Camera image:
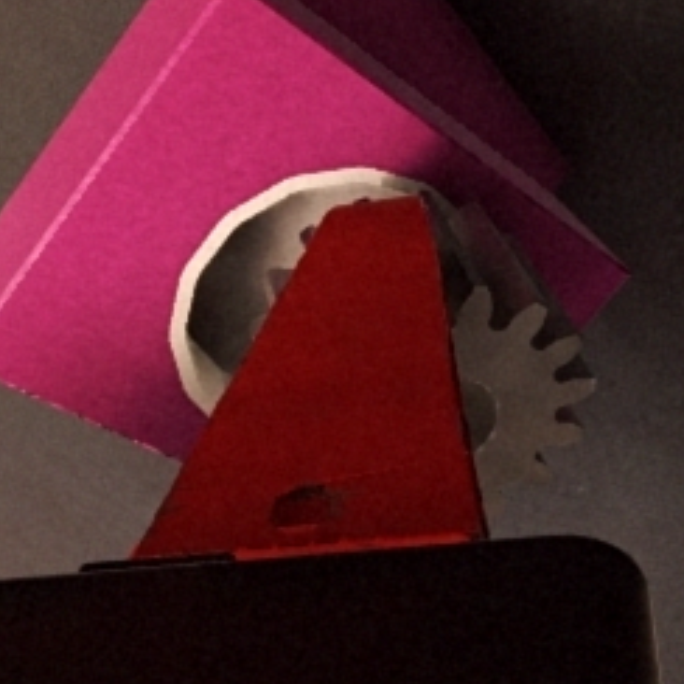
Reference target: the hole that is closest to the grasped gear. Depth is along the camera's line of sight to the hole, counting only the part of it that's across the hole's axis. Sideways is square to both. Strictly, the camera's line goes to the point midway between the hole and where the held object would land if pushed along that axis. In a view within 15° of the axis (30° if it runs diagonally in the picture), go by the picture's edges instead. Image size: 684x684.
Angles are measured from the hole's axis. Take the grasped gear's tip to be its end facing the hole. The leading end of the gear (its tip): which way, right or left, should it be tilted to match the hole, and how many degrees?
Left, 3°
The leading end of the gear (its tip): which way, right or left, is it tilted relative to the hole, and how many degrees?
Right, 3°
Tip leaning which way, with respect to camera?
Toward the camera.
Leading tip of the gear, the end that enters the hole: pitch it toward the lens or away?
Away
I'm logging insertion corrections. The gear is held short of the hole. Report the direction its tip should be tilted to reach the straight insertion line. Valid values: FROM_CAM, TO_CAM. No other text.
FROM_CAM
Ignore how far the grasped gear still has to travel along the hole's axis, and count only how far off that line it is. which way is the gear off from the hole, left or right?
right
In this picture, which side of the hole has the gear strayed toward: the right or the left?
It has strayed toward the right.
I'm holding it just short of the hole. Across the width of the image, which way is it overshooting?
To the right.
